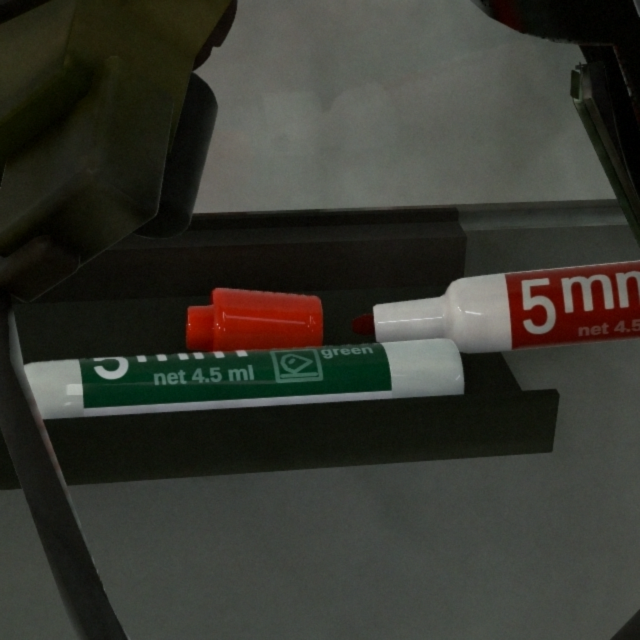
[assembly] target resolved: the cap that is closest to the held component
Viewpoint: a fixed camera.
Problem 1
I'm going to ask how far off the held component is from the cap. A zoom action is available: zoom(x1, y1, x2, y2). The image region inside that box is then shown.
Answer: zoom(270, 180, 480, 390)
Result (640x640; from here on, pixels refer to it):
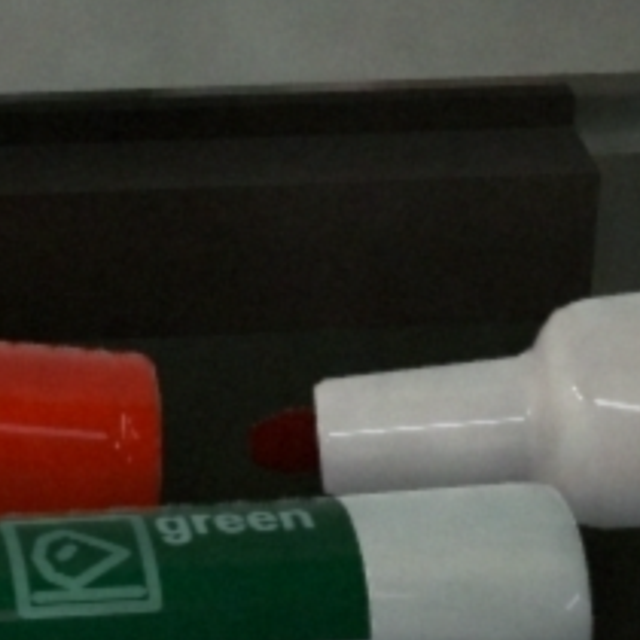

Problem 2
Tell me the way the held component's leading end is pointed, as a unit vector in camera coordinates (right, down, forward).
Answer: [-0.99, 0.09, 0.05]

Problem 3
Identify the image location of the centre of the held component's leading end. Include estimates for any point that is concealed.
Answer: (251, 445)

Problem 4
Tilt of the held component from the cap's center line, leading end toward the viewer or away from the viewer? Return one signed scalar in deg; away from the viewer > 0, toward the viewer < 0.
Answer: 11

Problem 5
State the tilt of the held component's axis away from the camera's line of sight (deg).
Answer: 88

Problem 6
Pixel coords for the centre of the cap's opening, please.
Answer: (147, 457)

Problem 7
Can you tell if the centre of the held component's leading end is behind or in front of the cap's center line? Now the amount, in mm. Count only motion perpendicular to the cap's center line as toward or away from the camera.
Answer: 2.7 mm in front

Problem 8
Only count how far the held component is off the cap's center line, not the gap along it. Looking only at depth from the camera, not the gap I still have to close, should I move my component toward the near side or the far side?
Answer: Toward the far side.

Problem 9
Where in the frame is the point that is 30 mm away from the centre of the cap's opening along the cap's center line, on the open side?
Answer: (542, 464)

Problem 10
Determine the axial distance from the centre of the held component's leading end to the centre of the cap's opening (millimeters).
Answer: 7.4
